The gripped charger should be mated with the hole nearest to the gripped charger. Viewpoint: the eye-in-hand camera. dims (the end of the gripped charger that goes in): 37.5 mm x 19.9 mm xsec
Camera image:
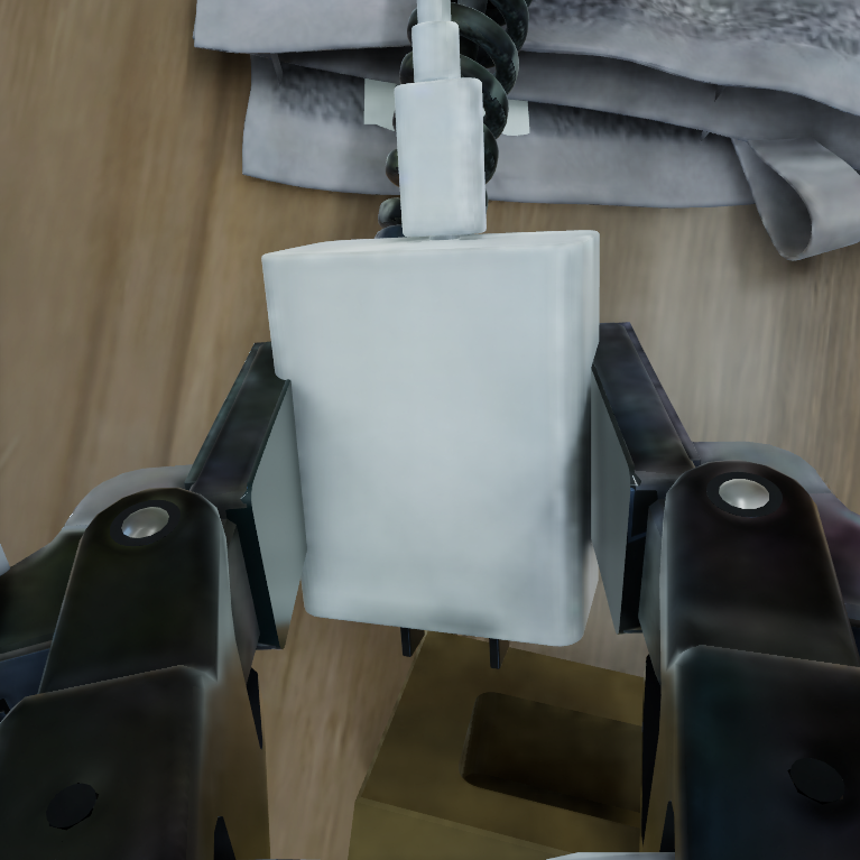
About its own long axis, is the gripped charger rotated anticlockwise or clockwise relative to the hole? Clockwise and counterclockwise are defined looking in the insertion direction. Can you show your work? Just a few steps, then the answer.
Across its leading end, its midline runs from [409, 645] to [505, 657]
Matched to the hole, that would run from [407, 648] to [506, 654]
So it's rolled about 7° clockwise
Final answer: clockwise
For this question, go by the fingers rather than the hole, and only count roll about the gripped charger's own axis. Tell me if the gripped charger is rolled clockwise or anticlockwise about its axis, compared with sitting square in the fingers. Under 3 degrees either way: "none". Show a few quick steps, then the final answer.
Across its leading end, its midline runs from [409, 645] to [505, 657]
Square in the fingers, that would run from [406, 653] to [506, 649]
So it's rolled about 17° clockwise
Final answer: clockwise
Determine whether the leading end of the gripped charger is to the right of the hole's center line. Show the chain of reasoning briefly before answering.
Leading end at [456, 651], hole at [602, 763]
Gap along the axis ≈ 14.1 mm
Pushed straight in, it lands at [442, 735]
Its miss has a component of 162.0 px to the left
Scale that way ≈ 7.07 px/mm
Offset = 162.0 / 7.07 = 22.9 mm
Final answer: no
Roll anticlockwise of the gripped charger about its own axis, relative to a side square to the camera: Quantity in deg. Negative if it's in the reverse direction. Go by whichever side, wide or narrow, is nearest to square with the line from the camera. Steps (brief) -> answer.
Across its leading end, its midline runs from [409, 645] to [505, 657]
Square to the camera, that would run from [406, 654] to [506, 648]
So it's rolled about 18° clockwise
Final answer: -18
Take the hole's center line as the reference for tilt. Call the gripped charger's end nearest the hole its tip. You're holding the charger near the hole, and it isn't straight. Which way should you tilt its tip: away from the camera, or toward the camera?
toward
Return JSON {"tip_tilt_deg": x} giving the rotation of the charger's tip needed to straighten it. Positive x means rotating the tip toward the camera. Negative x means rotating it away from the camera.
{"tip_tilt_deg": 3}
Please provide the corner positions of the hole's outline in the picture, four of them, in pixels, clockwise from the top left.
[477, 687], [731, 747], [760, 859], [454, 781]
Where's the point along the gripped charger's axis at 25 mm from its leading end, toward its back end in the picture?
[446, 484]
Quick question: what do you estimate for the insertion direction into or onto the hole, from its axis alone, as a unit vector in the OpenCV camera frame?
[-0.13, 0.95, 0.29]
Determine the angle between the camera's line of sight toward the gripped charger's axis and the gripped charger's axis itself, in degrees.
57 degrees
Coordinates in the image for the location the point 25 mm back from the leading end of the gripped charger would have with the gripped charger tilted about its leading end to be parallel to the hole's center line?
[482, 485]
